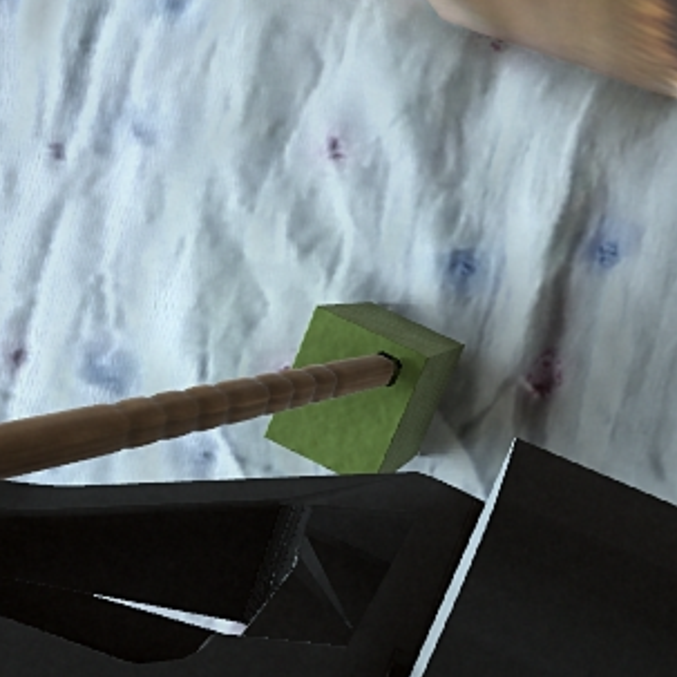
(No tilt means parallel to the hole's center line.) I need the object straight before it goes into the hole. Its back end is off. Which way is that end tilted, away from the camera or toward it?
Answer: Away from the camera.

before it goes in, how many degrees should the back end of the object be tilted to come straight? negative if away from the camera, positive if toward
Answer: +11.4°
